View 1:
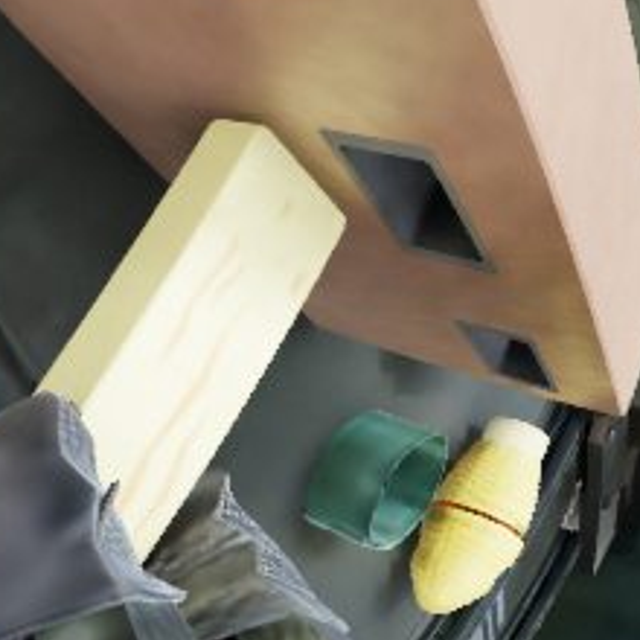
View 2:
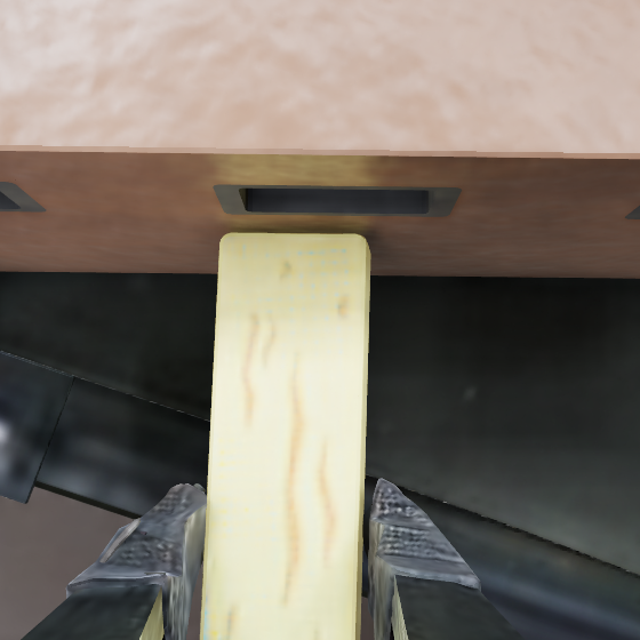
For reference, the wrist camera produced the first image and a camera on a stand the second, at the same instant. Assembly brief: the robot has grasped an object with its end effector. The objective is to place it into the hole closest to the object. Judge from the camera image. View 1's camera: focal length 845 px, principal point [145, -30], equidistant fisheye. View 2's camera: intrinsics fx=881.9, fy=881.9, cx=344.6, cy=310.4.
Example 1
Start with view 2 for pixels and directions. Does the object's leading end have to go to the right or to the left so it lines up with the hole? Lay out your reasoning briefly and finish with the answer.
Leading end at [296, 238], hole at [337, 201]
Gap along the axis ≈ 1.5 mm
Pushed straight in, it lands at [297, 229]
Its miss has a component of 39.7 px to the left
Scale that way ≈ 6.1 px/mm
Offset = 39.7 / 6.1 = 6.5 mm
Answer: right
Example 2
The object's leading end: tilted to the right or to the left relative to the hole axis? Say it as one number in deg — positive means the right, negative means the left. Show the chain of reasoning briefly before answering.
Leading end at [296, 238]
50 mm back along its center line: [285, 532]
If it were straight, that would be at [291, 533]
The difference has a component of 6.6 px to the left
At about 6.04 px/mm, that's 6.6 / 6.04 = 1.1 mm
Its rear end leans asin(1.1 / 50) = 1° that way, so its leading end points to the right
Answer: 1
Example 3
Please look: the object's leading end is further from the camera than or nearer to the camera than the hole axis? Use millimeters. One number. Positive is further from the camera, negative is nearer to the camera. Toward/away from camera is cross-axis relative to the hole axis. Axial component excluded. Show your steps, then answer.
View 2: leading end at [296, 238], hole at [337, 201]
View 1: leading end at [285, 169], hole at [416, 208]
Let g be the gap along the axis, d the offset away from view 2's camera, and s the offset to the right in view 2
s ≈ -6.5 mm
In view 2 it looks 6.4 mm out along the axis: 0.96 g + 0.27 d + 0.01 s = 6.4
In view 1 it looks -19.1 mm across the axis (right is positive): -0.89 d + 0.45 s = -19.1
Solving: g = 1.6 mm, d = 18.2 mm
Answer: 18.2
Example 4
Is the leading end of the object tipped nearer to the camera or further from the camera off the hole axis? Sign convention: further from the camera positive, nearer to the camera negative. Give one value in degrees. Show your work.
Leading end at [296, 238]
50 mm back along its center line: [285, 532]
If it were straight, that would be at [291, 533]
The difference has a component of 0.7 px further from the camera
At about 0.6 px/mm, that's 0.7 / 0.6 = 1.2 mm
Its rear end leans asin(1.2 / 50) = 1° that way, so its leading end points nearer to the camera
Answer: -1
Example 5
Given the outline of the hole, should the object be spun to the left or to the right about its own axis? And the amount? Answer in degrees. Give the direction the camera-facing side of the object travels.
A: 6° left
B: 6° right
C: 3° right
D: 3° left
B
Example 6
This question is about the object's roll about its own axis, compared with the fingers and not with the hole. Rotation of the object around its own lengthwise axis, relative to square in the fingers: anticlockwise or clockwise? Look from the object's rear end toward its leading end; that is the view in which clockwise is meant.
anticlockwise
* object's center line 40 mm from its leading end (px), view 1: [134, 416]
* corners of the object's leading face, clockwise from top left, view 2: [219, 231], [367, 232], [370, 244], [231, 243]
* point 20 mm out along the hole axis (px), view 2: [336, 330]
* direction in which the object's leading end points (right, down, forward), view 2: [0.03, -0.99, 0.13]
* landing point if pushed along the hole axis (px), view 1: [290, 160]
